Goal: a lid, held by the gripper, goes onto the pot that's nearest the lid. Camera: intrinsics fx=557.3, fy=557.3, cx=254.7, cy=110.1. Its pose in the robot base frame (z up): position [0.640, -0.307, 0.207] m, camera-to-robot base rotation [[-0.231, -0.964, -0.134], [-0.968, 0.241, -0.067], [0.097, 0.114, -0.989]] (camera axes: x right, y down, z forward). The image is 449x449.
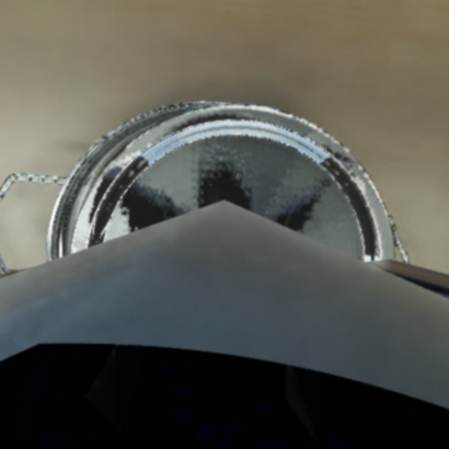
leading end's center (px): (235, 264)
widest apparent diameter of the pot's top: 307 px
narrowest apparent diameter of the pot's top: 292 px
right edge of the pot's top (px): (352, 236)
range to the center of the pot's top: 18.9 cm
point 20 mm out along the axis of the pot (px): (203, 277)
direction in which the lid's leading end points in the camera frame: [-0.06, -0.05, 1.00]
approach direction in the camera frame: [-0.10, -0.11, 0.99]

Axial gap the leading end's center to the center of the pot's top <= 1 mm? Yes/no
no
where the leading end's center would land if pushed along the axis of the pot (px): (232, 250)

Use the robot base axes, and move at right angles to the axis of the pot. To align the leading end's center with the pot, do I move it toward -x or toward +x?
+x

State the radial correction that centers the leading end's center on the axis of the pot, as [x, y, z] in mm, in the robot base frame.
[1.8, 9.6, 0.0]

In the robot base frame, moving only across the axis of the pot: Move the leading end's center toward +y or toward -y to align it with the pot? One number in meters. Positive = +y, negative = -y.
0.0096

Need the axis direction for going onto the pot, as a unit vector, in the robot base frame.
[0.00, 0.00, -1.00]

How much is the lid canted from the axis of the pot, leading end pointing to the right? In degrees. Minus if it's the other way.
2

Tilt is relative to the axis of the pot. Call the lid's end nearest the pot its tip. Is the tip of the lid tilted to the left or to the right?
The tip is tilted to the right.

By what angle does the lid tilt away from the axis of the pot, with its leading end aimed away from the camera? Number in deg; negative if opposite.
4

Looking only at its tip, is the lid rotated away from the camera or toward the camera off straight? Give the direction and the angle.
Away from the camera, 4°

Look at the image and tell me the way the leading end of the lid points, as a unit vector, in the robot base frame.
[-0.07, -0.02, -1.00]
